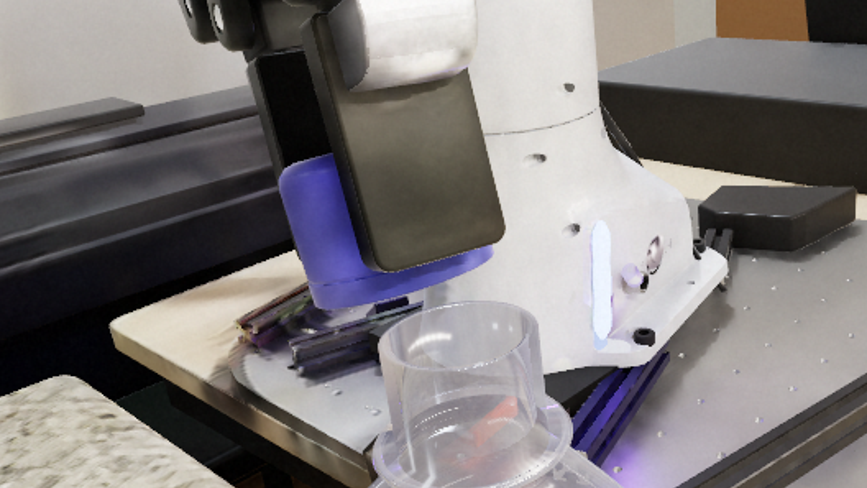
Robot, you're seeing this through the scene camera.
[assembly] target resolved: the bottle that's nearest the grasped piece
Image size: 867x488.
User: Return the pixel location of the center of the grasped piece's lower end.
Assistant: (406, 278)
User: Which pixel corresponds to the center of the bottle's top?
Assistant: (459, 334)
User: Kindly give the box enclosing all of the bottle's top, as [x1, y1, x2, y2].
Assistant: [379, 300, 537, 373]
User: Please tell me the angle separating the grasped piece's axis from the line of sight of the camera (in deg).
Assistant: 81 degrees
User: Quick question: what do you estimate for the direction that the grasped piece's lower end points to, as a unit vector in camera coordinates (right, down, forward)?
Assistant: [0.25, 0.95, 0.20]
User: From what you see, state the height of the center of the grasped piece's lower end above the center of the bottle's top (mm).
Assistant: 4.8 mm
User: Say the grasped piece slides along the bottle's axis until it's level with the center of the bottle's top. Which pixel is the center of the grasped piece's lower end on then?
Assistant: (410, 304)
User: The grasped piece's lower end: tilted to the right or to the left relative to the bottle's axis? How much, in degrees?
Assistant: Right, 8 degrees
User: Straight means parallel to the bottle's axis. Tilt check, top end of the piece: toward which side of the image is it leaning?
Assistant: Left
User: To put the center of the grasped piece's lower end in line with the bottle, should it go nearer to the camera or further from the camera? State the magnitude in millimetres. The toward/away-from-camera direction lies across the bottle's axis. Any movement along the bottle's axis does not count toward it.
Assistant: Nearer, 14.5 mm
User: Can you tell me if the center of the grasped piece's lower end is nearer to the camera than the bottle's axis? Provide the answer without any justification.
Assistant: No
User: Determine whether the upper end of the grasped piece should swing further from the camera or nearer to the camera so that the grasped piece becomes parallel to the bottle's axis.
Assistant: Nearer
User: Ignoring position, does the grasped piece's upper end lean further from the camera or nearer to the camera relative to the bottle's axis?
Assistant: Further
